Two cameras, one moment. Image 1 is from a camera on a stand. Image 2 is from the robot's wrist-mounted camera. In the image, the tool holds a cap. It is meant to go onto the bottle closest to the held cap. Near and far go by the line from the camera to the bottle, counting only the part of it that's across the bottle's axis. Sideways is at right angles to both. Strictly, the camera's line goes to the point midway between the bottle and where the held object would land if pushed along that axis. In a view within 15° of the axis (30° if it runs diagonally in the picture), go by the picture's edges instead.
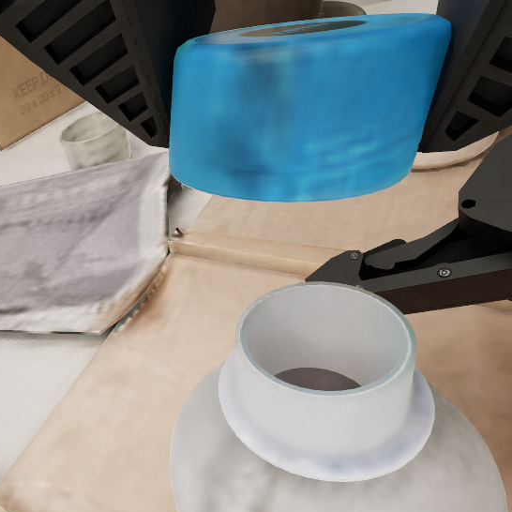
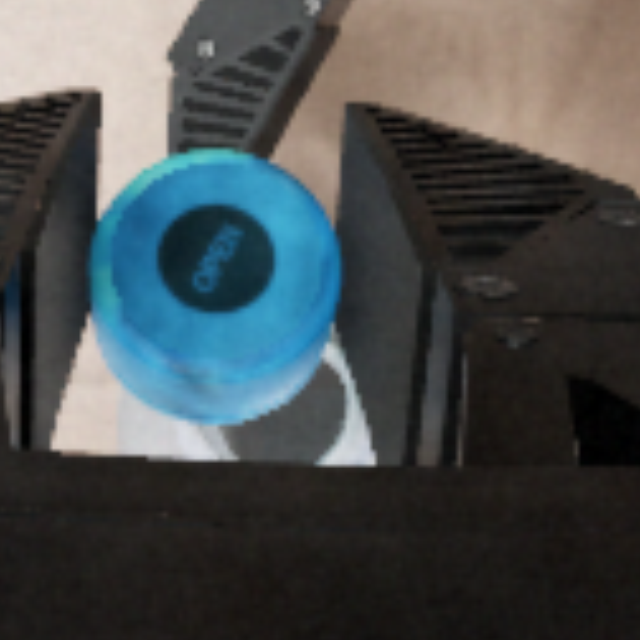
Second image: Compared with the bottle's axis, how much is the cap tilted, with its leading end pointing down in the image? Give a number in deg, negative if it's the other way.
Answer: +14.0
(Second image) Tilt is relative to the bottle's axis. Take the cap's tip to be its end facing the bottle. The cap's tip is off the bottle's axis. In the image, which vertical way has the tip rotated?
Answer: Down
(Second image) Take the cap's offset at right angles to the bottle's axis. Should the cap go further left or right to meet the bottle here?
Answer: right
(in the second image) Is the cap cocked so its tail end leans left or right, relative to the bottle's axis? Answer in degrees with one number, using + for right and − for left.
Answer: +7.8
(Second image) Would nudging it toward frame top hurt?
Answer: Yes
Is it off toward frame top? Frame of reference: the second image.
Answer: Yes
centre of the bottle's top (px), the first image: (317, 334)
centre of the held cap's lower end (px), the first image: (277, 164)
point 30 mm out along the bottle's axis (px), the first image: (326, 171)
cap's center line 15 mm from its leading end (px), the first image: (296, 46)
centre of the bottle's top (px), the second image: (273, 401)
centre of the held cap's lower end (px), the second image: (211, 310)
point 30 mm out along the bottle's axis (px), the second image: (258, 386)
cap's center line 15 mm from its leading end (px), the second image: (215, 264)
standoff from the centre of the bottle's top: 25.6 mm
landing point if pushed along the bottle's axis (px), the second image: (230, 332)
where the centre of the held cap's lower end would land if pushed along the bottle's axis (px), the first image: (281, 288)
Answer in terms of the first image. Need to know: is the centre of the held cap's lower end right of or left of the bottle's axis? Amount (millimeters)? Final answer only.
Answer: left, 5.5 mm
